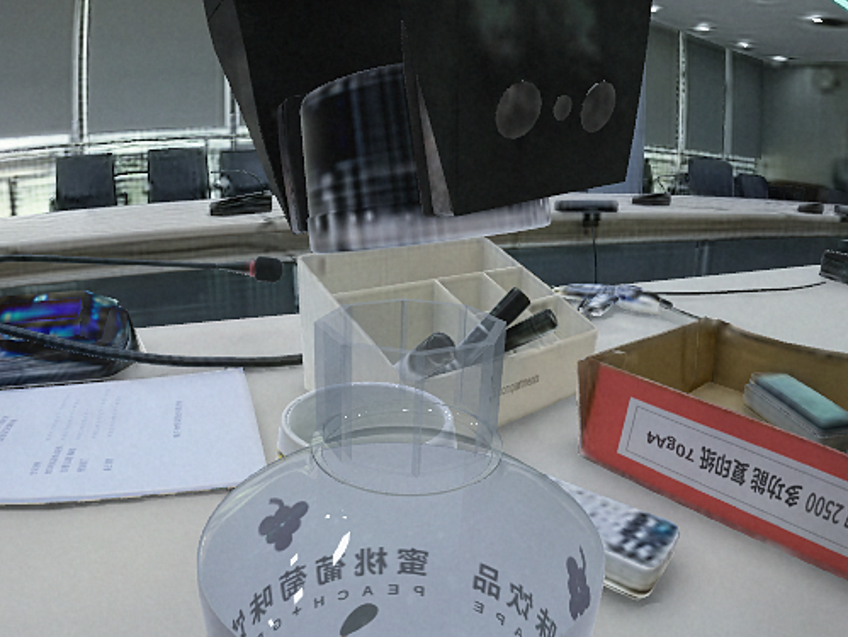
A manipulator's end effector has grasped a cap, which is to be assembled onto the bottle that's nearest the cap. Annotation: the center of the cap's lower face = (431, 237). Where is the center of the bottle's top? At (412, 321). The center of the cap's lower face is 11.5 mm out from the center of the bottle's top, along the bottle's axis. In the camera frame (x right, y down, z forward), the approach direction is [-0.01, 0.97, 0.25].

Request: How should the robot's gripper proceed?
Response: Swing the cap's tail end 8° to the right and 6° nearer to the camera, pivoting on its leading end. Move the cap 2 mm to the left. Then push it straight on.
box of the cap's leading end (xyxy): [311, 223, 552, 254]
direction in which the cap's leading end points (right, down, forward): [0.13, 0.98, 0.13]
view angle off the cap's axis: 88°
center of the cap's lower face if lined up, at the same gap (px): (413, 237)
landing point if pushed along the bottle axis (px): (429, 320)
